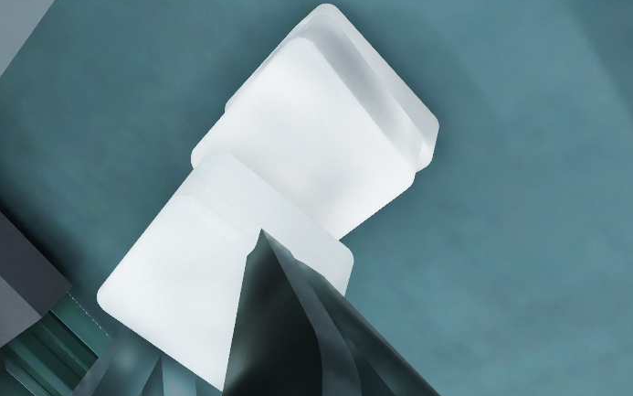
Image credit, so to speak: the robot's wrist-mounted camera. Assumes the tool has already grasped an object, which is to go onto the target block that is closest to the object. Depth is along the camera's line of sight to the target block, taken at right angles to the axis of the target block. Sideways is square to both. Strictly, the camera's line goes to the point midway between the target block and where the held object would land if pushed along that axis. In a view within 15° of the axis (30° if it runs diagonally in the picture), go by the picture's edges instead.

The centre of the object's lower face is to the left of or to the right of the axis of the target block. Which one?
Left

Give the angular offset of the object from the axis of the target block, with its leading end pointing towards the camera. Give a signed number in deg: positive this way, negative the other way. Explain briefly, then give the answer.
If it were straight, the object would be seen about 37° from end-on
It's seen about 39° from end-on
Its rear end leans 39 - 37 = 2° further from the camera, so its leading end points nearer to the camera
=> +2

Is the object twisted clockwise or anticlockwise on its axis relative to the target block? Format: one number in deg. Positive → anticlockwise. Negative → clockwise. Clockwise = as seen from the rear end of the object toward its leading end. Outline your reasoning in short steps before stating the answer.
Across its leading end, its midline runs from [169, 198] to [306, 304]
Matched to the target block, that would run from [173, 193] to [301, 308]
So it's rolled about 6° anticlockwise
=> +6

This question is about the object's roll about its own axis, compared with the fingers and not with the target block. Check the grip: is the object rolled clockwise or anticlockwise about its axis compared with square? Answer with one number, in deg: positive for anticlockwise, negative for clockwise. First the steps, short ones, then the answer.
Across its leading end, its midline runs from [169, 198] to [306, 304]
Square in the fingers, that would run from [179, 188] to [295, 312]
So it's rolled about 11° anticlockwise
=> +11

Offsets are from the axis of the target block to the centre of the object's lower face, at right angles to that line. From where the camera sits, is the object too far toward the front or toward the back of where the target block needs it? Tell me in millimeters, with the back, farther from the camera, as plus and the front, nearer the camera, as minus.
+23.0 mm

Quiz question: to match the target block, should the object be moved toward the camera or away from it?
Toward it

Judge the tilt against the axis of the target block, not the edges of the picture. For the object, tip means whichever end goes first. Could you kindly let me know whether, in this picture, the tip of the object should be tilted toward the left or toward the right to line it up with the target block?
The tip should be tilted toward the right.
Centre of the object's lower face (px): [239, 253]
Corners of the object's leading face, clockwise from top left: [214, 138], [361, 257], [259, 345], [131, 249]
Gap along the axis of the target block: 7.0 mm
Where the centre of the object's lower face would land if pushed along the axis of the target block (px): [248, 238]
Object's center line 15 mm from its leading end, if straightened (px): [217, 288]
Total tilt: 3°
